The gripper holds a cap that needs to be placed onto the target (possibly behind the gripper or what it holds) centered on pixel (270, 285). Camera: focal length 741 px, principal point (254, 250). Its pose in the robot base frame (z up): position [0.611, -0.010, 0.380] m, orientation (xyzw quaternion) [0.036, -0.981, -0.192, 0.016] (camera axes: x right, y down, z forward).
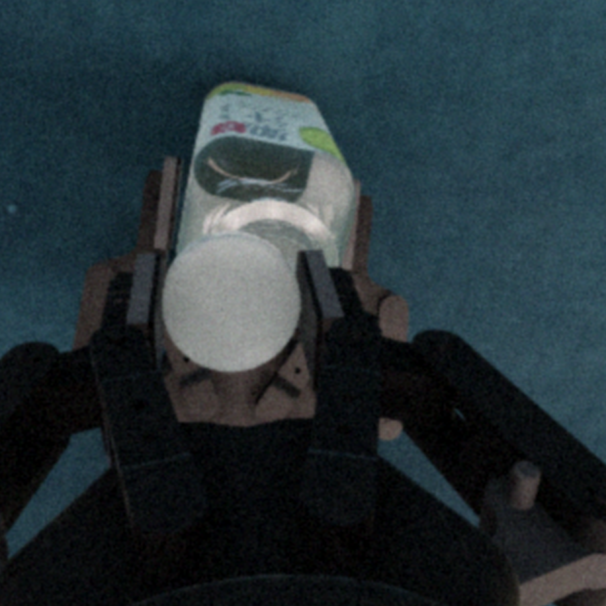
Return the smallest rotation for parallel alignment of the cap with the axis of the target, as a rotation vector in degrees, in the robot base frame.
[-15, 2, 0]
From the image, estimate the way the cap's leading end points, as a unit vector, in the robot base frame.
[0.03, 0.26, -0.96]
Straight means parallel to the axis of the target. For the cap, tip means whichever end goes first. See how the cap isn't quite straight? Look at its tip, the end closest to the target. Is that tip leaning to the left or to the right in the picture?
Left
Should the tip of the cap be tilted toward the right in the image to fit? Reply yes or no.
yes
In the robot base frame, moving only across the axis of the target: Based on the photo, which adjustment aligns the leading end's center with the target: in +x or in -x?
-x
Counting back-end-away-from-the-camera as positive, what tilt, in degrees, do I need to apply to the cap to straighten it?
15 degrees
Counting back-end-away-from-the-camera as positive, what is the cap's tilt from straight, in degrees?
-15 degrees
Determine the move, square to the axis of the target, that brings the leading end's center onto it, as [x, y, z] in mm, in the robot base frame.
[-11.8, -1.8, 0.0]
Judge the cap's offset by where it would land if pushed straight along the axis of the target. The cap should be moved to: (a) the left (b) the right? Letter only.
b
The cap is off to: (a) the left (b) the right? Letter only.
a
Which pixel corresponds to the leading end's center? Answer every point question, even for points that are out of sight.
(230, 297)
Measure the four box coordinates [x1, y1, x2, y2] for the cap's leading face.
[162, 230, 296, 362]
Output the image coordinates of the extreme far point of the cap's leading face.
(233, 362)
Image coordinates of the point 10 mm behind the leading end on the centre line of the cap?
(231, 303)
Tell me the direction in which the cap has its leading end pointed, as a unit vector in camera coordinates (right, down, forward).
[-0.07, -0.12, 0.99]
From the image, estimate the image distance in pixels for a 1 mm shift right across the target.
3.4
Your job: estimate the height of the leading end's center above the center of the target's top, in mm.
5.7
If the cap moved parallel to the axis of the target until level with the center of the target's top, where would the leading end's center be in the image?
(230, 288)
